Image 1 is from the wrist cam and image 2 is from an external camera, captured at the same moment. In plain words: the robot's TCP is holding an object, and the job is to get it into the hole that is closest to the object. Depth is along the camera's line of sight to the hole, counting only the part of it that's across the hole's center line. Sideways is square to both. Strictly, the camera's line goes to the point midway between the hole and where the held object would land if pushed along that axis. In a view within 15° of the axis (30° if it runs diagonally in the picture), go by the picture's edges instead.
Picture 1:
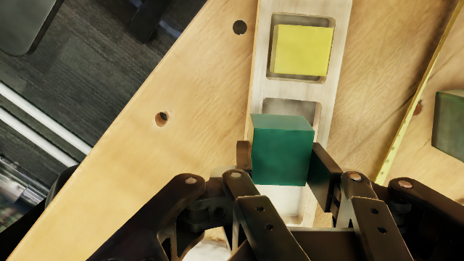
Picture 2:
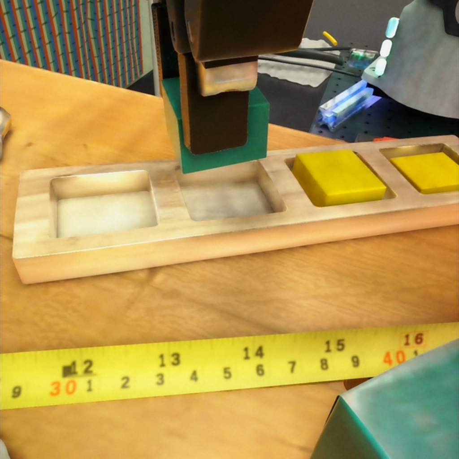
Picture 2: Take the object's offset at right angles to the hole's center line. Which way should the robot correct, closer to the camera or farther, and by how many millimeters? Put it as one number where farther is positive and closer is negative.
-10 mm
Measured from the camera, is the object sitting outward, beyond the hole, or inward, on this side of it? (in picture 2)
Outward
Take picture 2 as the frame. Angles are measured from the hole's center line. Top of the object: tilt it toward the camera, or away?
Away
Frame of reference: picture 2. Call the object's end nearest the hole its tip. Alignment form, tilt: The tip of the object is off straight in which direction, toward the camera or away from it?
The tip is off straight by 4° away from the camera.
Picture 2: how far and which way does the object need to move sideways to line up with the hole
7 mm right
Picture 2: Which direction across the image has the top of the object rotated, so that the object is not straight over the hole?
Left
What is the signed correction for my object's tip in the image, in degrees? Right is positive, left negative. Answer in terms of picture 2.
-5°
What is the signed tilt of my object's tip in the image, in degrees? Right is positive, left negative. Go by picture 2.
5°
